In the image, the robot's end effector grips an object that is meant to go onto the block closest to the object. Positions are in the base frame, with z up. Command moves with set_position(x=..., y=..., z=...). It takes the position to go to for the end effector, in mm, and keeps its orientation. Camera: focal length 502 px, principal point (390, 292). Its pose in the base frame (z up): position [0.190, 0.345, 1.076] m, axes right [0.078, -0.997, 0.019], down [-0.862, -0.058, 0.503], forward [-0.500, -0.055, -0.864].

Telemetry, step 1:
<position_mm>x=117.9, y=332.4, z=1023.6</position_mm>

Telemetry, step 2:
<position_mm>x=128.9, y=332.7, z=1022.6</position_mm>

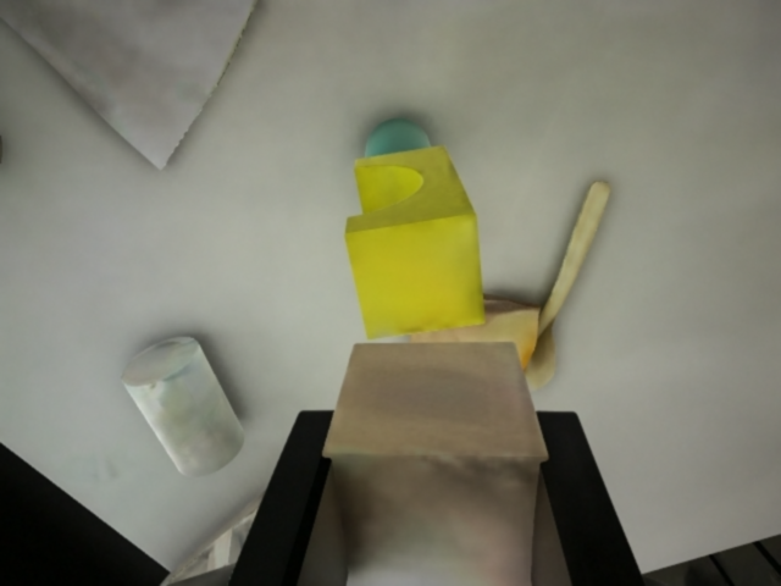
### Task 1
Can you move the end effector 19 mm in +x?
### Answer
set_position(x=147.9, y=332.7, z=1022.6)
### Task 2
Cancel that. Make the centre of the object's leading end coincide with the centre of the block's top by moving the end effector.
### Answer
set_position(x=137.9, y=334.6, z=990.6)
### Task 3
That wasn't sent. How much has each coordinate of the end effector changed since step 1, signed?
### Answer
x=11.0, y=0.3, z=-1.0
